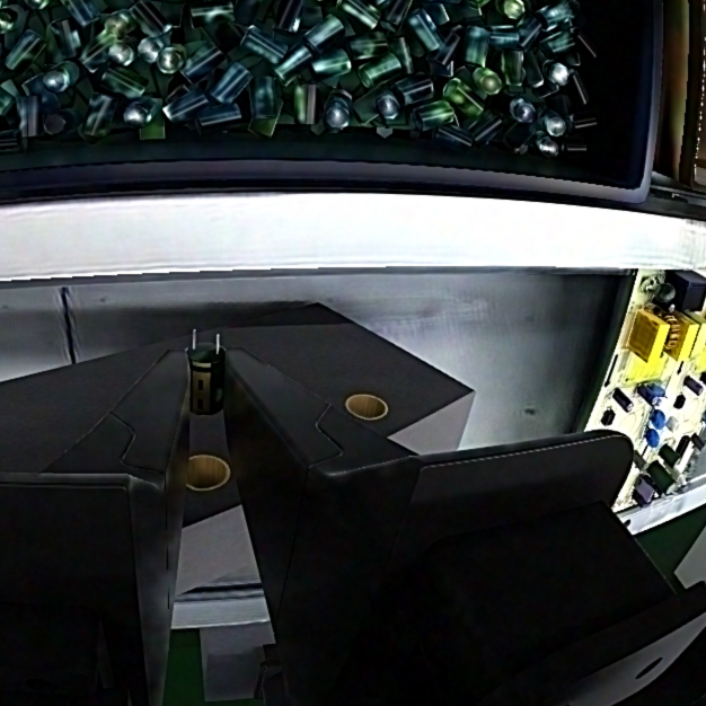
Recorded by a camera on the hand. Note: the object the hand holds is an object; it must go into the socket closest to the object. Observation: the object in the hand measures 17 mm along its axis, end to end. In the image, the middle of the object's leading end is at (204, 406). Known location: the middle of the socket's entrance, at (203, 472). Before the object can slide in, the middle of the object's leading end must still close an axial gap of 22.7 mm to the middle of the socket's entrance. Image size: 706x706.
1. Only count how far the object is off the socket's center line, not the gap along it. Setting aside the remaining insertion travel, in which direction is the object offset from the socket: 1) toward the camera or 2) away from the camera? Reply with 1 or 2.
1
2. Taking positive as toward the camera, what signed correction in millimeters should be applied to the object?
-4.5 mm
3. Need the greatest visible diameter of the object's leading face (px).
39
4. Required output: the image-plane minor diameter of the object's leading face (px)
22
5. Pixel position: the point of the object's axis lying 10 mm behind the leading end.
(205, 365)
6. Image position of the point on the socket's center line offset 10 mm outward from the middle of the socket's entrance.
(204, 440)
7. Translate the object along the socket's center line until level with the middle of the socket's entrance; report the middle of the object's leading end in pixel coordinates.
(203, 484)
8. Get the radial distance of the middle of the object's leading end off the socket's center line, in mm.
4.5
